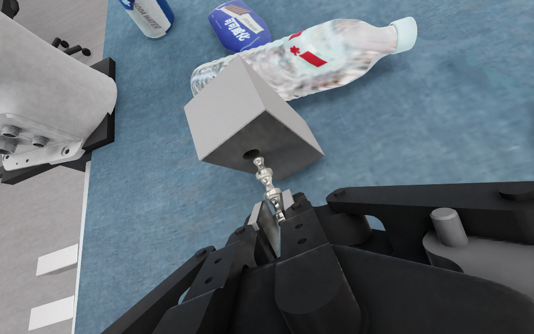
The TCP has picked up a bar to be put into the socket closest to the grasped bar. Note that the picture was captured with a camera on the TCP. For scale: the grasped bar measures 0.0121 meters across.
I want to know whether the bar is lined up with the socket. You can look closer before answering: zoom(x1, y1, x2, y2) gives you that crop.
zoom(210, 130, 310, 230)
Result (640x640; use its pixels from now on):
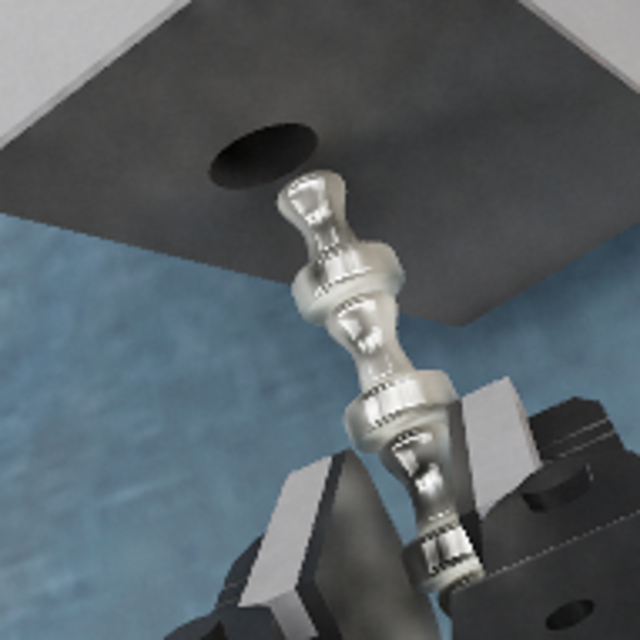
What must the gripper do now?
Move the bar 3.3 mm left and 3.9 mm closer to the camera. Then guide it straight in.
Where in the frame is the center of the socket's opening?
(263, 157)
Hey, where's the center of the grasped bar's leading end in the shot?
(306, 182)
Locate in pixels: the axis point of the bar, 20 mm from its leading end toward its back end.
(369, 335)
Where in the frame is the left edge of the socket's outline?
(210, 179)
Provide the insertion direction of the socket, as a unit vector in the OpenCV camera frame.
[-0.37, -0.84, 0.39]
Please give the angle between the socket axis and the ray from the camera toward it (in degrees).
62
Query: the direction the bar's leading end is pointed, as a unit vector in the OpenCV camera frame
[-0.36, -0.84, 0.40]
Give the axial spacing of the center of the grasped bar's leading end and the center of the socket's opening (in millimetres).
3.0
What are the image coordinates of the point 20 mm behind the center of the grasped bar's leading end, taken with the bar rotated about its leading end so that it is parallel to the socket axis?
(370, 335)
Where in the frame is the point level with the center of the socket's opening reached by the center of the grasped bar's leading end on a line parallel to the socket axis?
(296, 160)
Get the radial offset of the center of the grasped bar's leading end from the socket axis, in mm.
5.1
